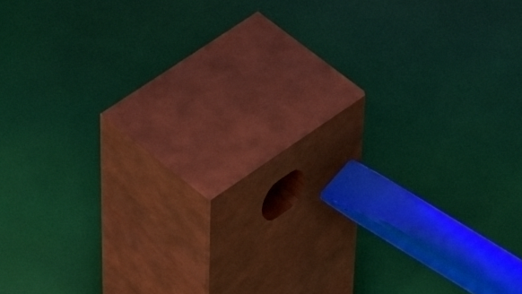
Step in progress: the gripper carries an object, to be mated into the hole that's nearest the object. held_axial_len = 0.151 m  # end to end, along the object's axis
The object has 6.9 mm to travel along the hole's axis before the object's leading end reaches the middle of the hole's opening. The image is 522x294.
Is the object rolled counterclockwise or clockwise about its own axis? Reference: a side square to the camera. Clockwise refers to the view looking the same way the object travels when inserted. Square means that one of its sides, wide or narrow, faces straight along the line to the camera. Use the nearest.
clockwise

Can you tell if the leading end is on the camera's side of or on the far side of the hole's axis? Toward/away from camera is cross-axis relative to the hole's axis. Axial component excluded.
camera's side

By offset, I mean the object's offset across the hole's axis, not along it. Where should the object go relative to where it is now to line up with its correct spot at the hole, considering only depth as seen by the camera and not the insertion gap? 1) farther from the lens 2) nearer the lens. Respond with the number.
1

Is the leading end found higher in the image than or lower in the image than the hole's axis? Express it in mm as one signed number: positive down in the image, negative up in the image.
-7.1

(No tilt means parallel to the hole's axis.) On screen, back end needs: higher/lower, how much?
Lower, 6°

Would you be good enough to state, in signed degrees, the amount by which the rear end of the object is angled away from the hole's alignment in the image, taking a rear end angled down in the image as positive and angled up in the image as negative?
-6°

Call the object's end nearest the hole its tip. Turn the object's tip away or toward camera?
away

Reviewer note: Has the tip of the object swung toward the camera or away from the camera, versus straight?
The tip has swung 3° toward the camera.

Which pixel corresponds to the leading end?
[335, 178]

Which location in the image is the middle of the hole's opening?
[283, 195]

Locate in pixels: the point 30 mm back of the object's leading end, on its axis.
[487, 271]

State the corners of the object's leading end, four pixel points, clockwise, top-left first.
[351, 157], [352, 161], [319, 199], [318, 194]

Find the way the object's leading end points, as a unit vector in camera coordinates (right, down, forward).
[-0.77, -0.49, 0.40]

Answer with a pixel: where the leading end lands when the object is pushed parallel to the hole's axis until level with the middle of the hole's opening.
[304, 154]

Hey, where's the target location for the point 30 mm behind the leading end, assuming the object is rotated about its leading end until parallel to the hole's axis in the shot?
[473, 284]

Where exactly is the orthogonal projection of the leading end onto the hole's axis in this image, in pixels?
[314, 219]

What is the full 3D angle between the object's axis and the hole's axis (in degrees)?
7°
